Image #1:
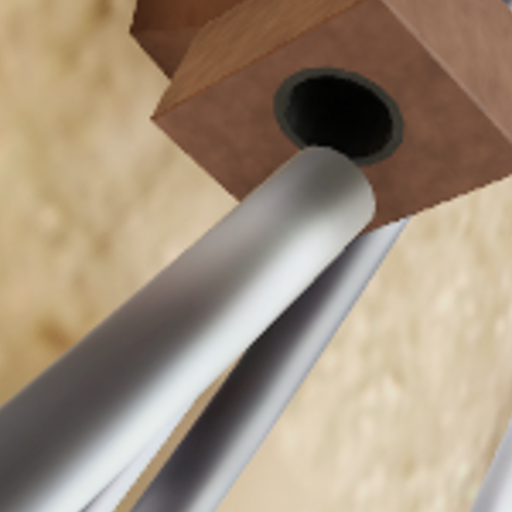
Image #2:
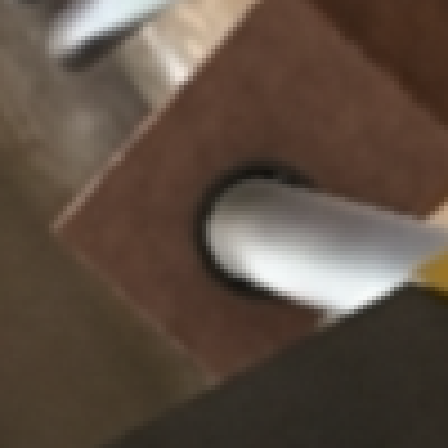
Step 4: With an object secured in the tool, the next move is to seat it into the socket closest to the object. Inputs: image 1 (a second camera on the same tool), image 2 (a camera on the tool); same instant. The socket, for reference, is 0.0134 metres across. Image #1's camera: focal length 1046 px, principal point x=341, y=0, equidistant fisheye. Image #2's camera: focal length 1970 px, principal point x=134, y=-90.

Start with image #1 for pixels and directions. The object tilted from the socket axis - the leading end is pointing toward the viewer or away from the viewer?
Away
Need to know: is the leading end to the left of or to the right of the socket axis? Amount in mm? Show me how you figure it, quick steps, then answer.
Leading end at x=332, y=189, socket at x=338, y=118
Gap along the axis ≈ 10.6 mm
Pushed straight in, it lands at x=354, y=125
Its miss has a component of 17.7 px to the right
Scale that way ≈ 8.34 px/mm
Offset = 17.7 / 8.34 = 2.1 mm
Answer: Right, 2.1 mm
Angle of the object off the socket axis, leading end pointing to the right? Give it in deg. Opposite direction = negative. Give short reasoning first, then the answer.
Leading end at x=332, y=189
30 mm back along its center line: x=160, y=349
If it were straight, that would be at x=251, y=412
The difference has a component of 107.1 px to the left
At about 10.56 px/mm, that's 107.1 / 10.56 = 10.1 mm
Its rear end leans asin(10.1 / 30) = 20° that way, so its leading end points to the right
Answer: 20
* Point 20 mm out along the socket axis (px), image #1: x=291, y=244
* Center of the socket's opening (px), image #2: x=263, y=230
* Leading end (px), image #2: x=254, y=228
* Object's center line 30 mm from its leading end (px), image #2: x=384, y=271
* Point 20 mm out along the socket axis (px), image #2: x=282, y=235
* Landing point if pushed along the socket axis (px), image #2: x=245, y=226
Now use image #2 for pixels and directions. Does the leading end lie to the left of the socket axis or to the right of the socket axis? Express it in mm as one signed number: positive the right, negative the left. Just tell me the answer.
-2.1
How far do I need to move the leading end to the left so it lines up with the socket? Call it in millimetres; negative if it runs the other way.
-2.1
